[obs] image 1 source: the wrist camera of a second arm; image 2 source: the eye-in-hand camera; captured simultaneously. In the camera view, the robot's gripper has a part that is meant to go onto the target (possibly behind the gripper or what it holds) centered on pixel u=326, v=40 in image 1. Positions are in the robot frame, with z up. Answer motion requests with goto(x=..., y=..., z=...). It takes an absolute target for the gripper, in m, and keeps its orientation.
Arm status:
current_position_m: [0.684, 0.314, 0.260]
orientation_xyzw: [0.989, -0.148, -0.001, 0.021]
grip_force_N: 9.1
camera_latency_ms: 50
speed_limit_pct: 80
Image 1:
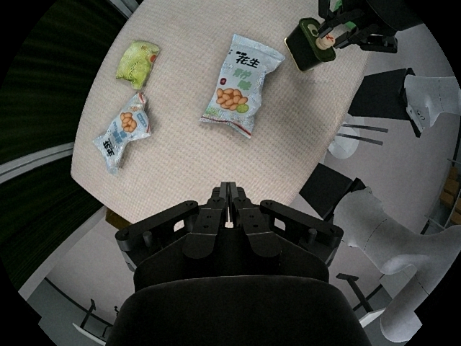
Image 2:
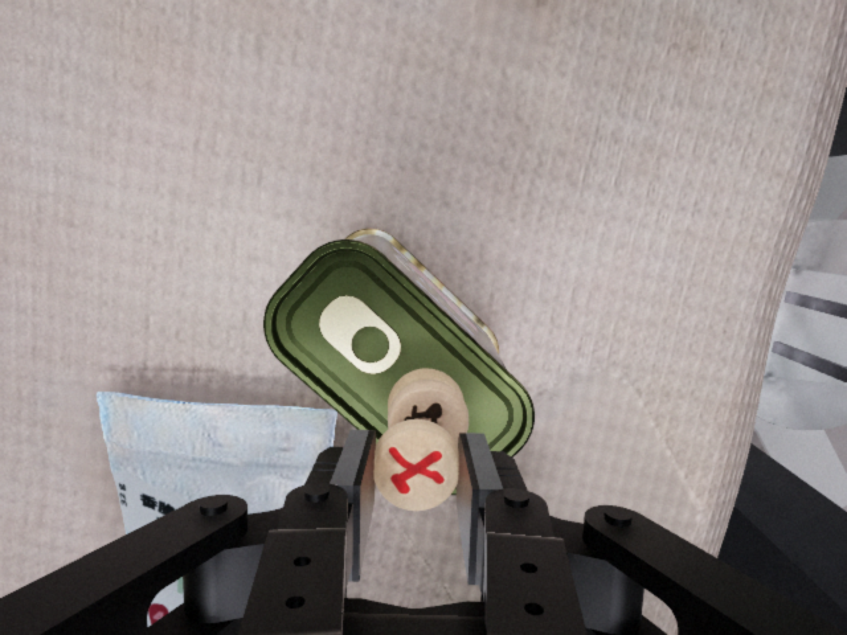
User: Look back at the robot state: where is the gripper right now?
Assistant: [0.684, 0.314, 0.260]

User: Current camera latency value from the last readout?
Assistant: 50 ms
